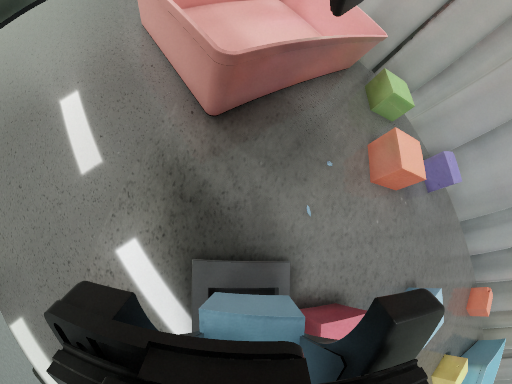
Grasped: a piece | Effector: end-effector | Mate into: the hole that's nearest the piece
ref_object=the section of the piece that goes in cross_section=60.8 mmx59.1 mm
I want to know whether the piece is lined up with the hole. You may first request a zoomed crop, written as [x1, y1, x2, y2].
[170, 260, 290, 380]
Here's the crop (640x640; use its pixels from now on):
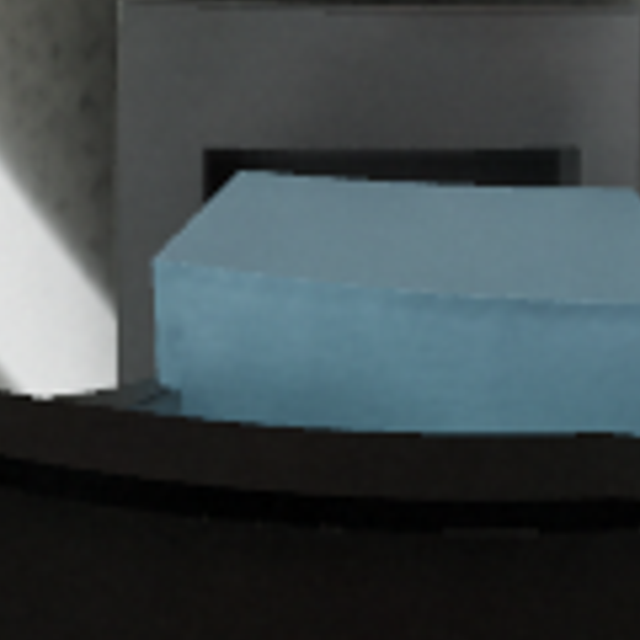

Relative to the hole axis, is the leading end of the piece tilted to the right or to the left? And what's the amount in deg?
16 degrees right

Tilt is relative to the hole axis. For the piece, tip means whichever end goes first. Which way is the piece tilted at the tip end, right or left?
Right
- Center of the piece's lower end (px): (430, 359)
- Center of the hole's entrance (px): (396, 326)
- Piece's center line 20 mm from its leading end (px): (428, 403)
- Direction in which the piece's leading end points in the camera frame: [-0.01, 0.27, 0.96]
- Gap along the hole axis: 19 mm
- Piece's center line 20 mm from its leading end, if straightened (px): (469, 401)
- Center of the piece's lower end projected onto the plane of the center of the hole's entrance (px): (399, 325)
